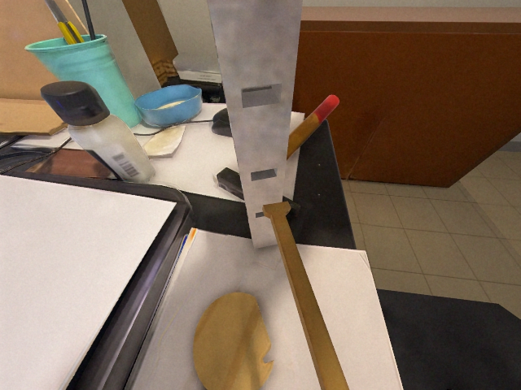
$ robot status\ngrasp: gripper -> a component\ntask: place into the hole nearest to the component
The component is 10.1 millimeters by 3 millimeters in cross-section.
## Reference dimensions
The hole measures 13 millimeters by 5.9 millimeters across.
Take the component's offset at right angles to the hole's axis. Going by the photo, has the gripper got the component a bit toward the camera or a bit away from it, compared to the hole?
A bit toward the camera, 4.4 mm.
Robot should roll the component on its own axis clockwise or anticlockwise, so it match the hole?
anticlockwise
